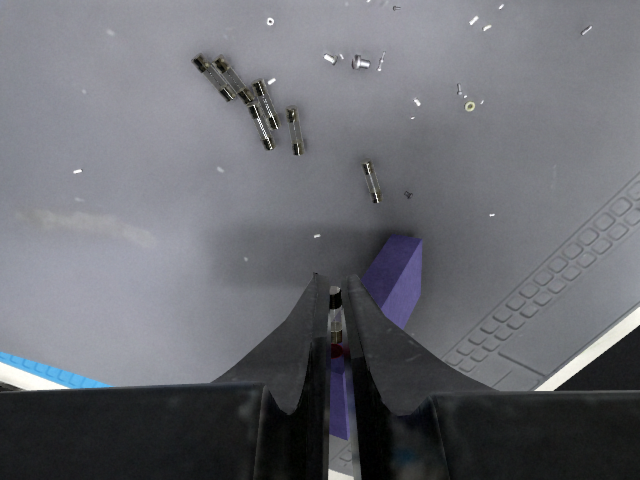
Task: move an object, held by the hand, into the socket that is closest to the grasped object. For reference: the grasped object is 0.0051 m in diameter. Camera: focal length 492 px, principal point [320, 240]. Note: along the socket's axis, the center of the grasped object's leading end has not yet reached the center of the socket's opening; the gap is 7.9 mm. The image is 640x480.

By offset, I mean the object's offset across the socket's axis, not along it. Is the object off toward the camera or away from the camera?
toward the camera

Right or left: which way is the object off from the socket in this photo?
It's off to the right.

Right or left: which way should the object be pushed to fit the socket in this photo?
It should be pushed to the left.

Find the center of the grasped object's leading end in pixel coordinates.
[336, 339]

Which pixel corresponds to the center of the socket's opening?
[332, 350]

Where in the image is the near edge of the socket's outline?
[333, 358]

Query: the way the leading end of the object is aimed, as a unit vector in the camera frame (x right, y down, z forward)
[0.08, 0.85, 0.51]

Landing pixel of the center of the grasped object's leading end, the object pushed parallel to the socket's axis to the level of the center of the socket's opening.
[337, 357]

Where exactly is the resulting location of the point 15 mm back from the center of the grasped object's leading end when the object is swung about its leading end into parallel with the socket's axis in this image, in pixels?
[333, 302]
